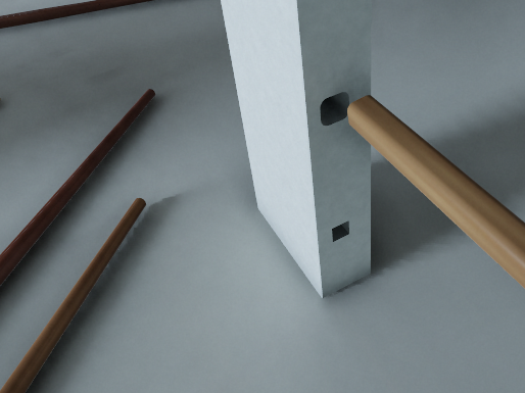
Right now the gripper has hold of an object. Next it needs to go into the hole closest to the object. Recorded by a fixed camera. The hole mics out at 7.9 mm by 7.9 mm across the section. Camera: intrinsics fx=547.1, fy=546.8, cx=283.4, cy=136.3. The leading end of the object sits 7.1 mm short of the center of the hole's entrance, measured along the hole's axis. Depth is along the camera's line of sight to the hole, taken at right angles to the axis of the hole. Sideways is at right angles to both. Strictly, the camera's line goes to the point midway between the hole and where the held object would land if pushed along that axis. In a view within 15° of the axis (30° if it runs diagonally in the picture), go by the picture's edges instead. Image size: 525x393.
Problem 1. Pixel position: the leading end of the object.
x=359, y=109
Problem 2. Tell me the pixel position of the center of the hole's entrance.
x=335, y=109
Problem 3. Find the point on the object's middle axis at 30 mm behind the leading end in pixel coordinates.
x=449, y=189
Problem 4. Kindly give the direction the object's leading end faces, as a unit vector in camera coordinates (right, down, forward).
[-0.45, -0.52, 0.72]
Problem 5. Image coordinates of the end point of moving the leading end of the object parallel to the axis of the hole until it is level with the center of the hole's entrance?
x=341, y=94
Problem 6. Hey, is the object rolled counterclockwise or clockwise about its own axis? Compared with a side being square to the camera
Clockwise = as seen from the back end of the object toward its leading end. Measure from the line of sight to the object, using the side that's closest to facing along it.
Clockwise
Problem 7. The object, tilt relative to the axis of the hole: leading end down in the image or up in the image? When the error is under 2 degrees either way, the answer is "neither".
neither
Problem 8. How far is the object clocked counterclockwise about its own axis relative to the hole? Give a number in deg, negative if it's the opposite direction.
6
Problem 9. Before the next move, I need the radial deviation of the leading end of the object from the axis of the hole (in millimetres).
4 mm
